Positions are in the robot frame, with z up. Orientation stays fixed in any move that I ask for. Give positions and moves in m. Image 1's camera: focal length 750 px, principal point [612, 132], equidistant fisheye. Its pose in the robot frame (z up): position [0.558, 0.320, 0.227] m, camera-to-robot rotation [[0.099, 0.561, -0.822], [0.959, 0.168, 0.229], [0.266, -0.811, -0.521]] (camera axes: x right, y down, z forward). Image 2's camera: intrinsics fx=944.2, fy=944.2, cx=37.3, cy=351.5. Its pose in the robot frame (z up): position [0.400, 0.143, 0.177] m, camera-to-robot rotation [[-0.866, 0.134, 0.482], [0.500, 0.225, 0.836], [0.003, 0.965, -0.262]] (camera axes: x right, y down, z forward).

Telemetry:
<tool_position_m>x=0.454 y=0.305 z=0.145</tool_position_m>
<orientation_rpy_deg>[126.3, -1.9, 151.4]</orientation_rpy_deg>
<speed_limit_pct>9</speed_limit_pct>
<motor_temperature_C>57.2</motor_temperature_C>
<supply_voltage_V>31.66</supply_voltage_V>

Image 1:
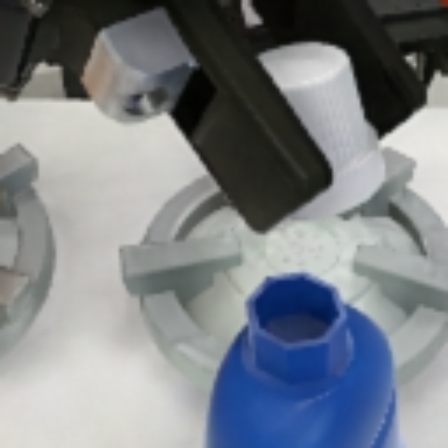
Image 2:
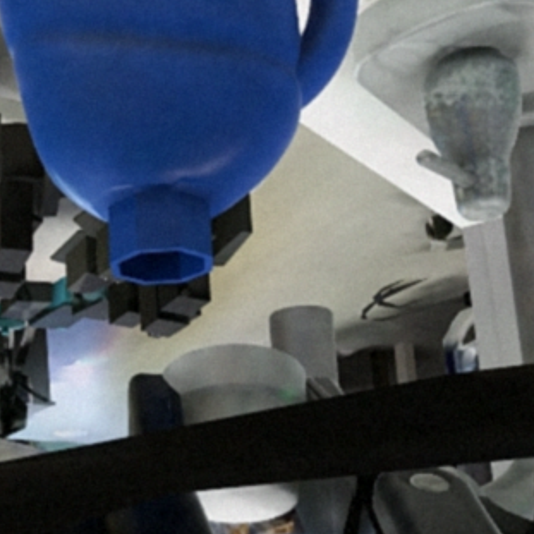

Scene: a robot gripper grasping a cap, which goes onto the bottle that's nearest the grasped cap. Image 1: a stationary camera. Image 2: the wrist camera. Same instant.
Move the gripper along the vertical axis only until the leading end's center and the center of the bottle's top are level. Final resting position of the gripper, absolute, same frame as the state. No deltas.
x=0.454 y=0.305 z=0.123
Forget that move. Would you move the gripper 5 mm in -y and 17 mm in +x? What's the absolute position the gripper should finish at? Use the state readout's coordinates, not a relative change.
x=0.471 y=0.300 z=0.145
